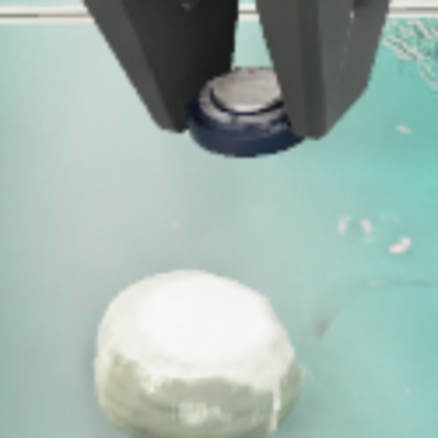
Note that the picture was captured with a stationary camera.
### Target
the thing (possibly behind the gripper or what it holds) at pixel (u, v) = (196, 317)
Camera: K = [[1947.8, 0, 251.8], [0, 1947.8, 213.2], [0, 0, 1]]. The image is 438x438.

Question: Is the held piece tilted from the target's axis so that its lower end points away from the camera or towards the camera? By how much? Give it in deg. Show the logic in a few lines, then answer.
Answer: If it were straight, the held piece would be seen about 56° from end-on
It's seen about 59° from end-on
Its top leans 59 - 56 = 3° away from the camera, so its lower end points towards the camera
So: 3° towards
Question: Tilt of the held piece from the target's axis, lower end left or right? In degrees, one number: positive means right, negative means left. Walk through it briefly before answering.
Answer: Lower end at (252, 122)
10 mm back along its center line: (245, 50)
If it were straight, that would be at (259, 52)
The difference has a component of 13.5 px left
At about 8.44 px/mm, that's 13.5 / 8.44 = 1.6 mm
Its top leans asin(1.6 / 10) = 9° that way, so its lower end points right
So: 9
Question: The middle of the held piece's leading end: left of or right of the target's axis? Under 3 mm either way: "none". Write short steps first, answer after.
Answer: Lower end at (252, 122), target at (196, 317)
Gap along the axis ≈ 29.4 mm
Pushed straight on, it lands at (236, 308)
Its miss has a component of 38.9 px right
Scale that way ≈ 7.69 px/mm
Offset = 38.9 / 7.69 = 5.1 mm
So: right
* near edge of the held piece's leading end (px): (250, 158)
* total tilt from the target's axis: 9°
